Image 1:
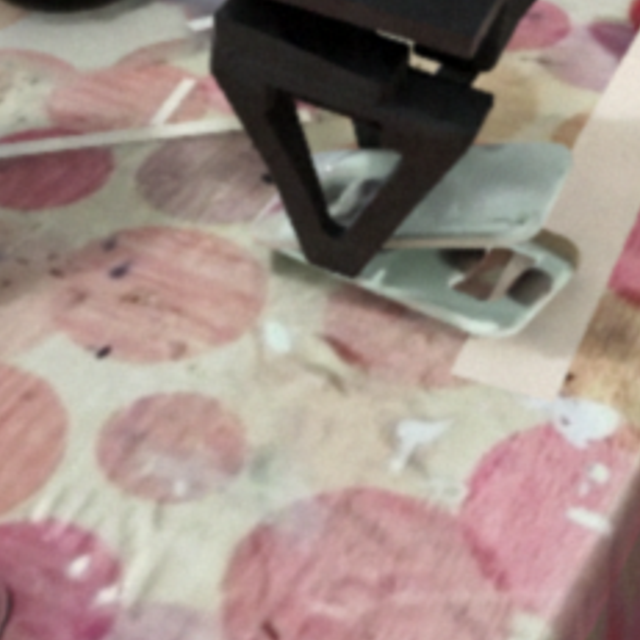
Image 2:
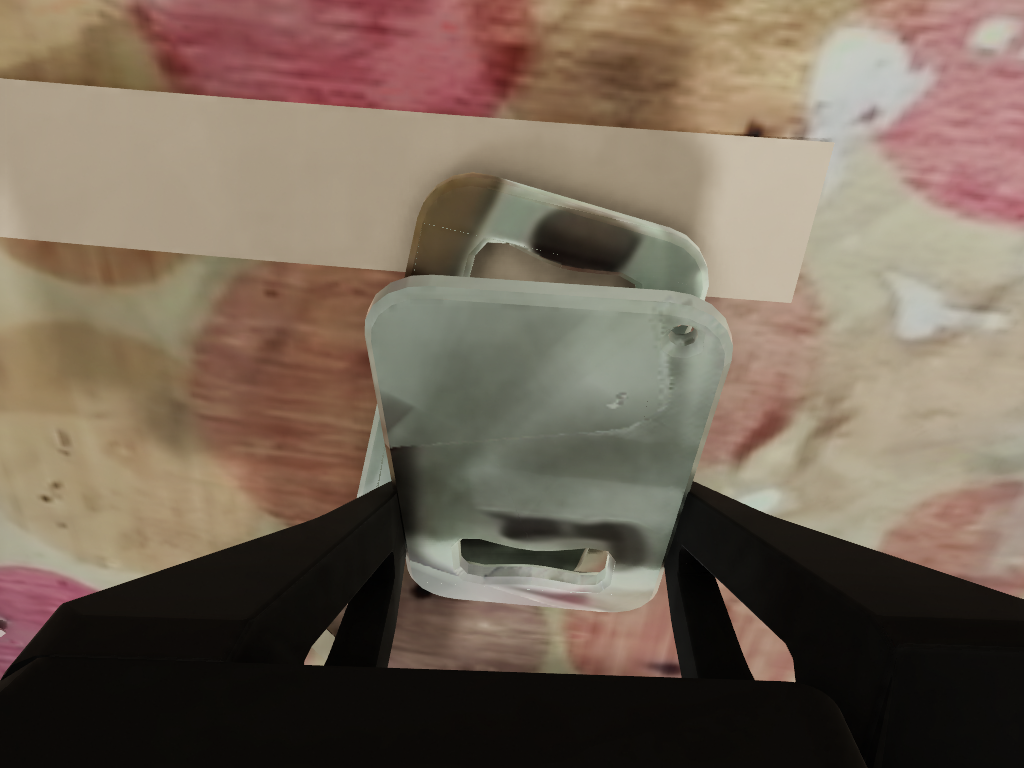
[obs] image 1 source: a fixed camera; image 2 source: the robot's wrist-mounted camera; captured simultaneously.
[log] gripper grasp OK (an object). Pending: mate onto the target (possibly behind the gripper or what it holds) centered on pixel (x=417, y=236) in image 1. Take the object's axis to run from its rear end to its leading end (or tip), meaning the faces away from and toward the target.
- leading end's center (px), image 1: (412,202)
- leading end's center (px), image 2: (538,470)

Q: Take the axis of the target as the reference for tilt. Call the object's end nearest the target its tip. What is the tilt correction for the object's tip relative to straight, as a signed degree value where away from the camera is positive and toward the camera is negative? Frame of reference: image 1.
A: +5.7°

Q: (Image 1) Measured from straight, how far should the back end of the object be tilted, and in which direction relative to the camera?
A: 5.7°, toward the camera
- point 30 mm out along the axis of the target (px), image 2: (497,529)
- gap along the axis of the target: 15 mm
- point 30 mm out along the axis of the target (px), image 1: (419,145)
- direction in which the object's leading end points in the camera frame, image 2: [0.09, -0.74, 0.67]
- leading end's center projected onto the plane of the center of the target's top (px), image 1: (411,247)
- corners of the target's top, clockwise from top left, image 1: (245,227), (343,150), (594,245), (506,338)
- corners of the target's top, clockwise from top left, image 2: (426,161), (731,248), (572,598), (347,543)

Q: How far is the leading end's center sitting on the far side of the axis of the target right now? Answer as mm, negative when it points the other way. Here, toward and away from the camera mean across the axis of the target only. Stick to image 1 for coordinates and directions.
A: -5

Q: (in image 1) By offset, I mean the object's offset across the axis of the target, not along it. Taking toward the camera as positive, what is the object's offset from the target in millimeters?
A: 5 mm

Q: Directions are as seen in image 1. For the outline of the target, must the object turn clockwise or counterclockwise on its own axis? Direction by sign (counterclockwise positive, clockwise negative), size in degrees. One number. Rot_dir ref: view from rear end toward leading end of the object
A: -13.1

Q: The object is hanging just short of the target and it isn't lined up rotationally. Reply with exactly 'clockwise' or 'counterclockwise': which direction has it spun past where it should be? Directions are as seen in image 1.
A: counterclockwise

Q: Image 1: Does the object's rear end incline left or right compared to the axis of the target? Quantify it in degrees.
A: left, 14.7 deg

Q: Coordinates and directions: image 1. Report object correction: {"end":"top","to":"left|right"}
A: {"end":"top","to":"right"}
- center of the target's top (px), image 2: (512,417)
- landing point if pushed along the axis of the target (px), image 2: (542,419)
